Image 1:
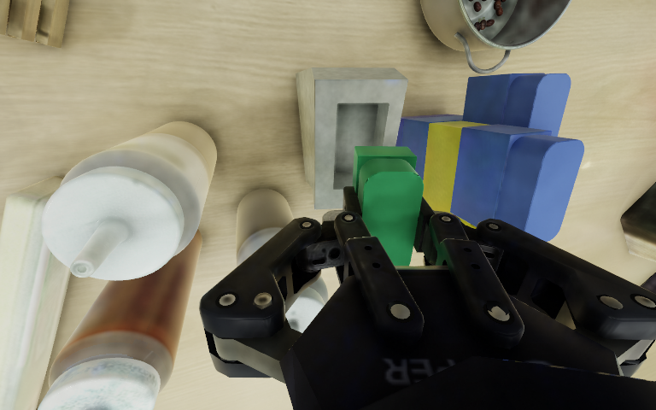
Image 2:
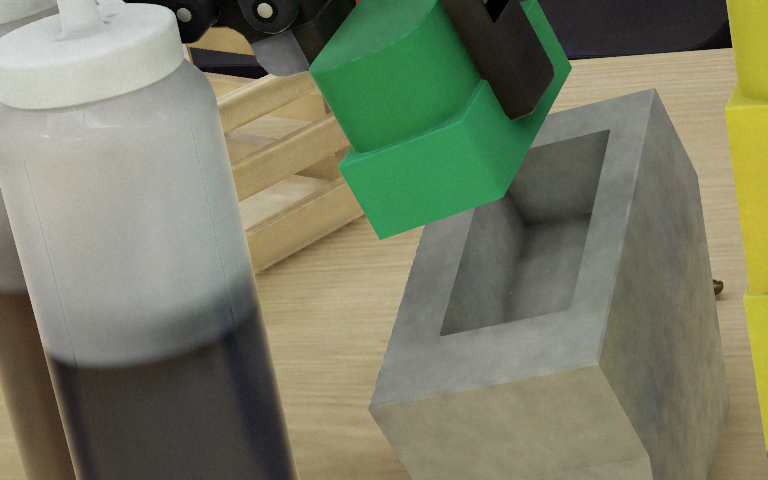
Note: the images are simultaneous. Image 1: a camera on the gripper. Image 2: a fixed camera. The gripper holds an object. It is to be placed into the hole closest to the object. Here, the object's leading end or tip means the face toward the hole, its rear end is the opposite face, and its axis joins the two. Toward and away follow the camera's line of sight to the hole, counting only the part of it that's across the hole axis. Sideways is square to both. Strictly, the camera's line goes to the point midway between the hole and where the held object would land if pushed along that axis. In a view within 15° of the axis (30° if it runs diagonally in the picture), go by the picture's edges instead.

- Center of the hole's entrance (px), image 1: (358, 150)
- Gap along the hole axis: 35 mm
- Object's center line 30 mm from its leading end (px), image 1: (385, 219)
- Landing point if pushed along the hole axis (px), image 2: (541, 263)
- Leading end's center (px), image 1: (376, 195)
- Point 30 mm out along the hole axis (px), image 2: (474, 133)
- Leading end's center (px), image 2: (479, 150)
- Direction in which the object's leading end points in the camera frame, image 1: [-0.01, -0.45, 0.89]
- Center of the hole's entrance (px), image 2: (527, 229)

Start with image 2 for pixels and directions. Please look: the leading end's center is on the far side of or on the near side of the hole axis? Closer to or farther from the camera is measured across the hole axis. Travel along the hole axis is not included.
Near side

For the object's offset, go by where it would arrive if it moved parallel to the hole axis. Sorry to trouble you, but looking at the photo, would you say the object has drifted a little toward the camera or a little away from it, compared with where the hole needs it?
toward
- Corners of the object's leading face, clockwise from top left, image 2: (458, 109), (573, 66), (503, 197), (378, 240)

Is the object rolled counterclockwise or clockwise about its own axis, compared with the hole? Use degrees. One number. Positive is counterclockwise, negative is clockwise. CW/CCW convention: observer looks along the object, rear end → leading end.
0
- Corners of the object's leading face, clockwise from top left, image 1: (354, 146), (408, 146), (395, 237), (349, 237)

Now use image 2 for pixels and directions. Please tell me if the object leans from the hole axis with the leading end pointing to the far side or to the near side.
Near side

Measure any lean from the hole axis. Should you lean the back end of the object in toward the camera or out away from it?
toward
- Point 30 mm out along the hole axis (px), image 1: (368, 173)
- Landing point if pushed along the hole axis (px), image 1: (365, 167)
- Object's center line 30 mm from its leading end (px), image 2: (415, 35)

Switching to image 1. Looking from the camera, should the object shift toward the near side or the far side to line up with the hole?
Near side

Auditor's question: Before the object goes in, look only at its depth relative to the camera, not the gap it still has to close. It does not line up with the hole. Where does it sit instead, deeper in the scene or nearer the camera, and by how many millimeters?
Deeper in the scene, 15 mm
